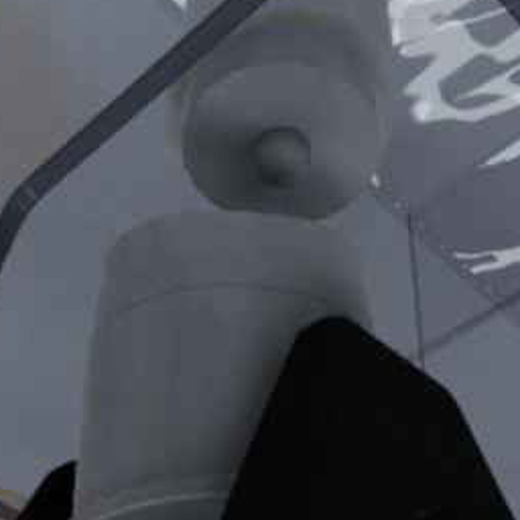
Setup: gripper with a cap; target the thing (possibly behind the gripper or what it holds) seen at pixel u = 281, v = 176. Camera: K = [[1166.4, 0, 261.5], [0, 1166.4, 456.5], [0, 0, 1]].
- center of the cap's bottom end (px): (232, 301)
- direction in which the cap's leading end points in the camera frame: [-0.02, -0.86, 0.51]
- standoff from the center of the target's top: 16.1 mm
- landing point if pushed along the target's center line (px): (237, 179)
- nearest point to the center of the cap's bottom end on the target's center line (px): (280, 298)
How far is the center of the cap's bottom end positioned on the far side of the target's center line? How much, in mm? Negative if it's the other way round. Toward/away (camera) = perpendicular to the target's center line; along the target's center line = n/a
0.4
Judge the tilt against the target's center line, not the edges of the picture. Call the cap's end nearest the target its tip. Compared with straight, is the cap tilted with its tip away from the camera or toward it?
It's tilted with its tip toward the camera.
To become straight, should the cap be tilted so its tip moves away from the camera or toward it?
It should be tilted so its tip moves away from the camera.
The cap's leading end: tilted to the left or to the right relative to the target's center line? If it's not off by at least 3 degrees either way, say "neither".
neither
